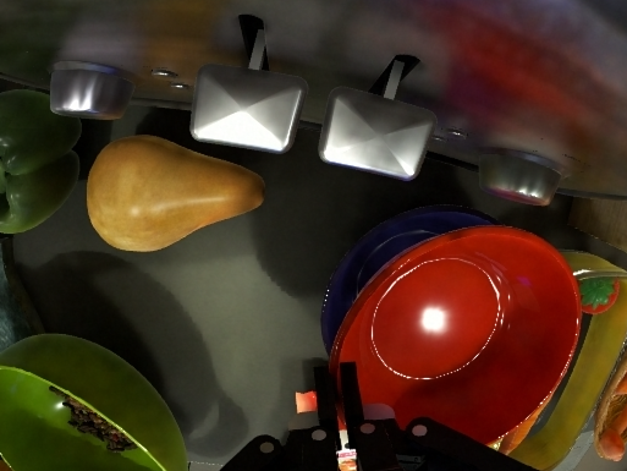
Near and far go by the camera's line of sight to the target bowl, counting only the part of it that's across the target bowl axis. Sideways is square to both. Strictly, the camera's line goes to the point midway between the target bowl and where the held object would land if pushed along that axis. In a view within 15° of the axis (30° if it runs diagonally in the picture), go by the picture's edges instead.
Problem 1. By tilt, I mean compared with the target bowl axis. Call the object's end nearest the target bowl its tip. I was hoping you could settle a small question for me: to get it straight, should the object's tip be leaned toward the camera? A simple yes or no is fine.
Yes

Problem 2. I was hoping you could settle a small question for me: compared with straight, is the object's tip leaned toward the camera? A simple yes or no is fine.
No

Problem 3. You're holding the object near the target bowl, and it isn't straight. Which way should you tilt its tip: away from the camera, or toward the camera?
toward

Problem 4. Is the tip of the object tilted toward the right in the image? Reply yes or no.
no

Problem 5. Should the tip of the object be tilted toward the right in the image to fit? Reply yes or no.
yes
